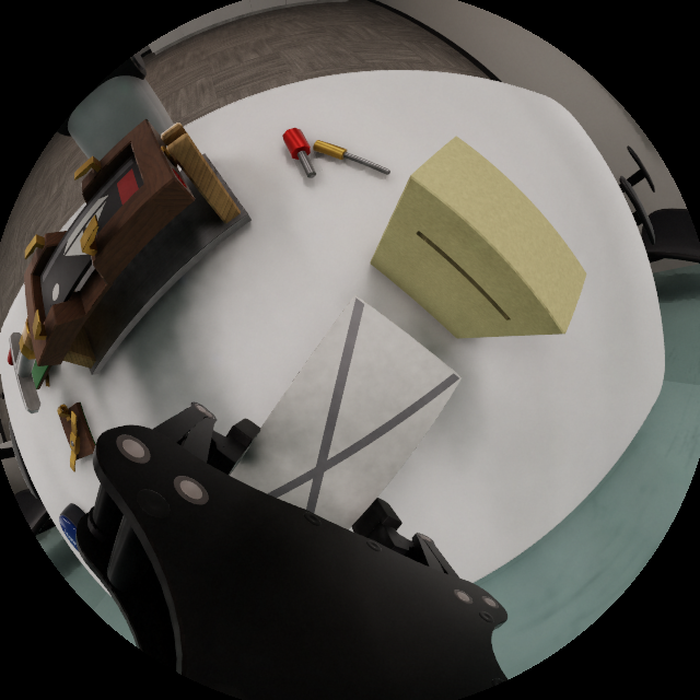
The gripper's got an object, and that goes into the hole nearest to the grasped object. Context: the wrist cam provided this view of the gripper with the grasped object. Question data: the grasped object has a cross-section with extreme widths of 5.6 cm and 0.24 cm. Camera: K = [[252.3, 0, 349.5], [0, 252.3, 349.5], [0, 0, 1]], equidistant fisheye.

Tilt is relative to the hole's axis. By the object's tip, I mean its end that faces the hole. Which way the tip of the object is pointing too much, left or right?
It points too much to the left.
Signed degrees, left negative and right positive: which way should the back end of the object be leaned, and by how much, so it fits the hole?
-4°
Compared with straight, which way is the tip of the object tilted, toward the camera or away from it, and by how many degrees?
Away from the camera, 3°
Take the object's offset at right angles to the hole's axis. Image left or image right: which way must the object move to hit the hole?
Image right
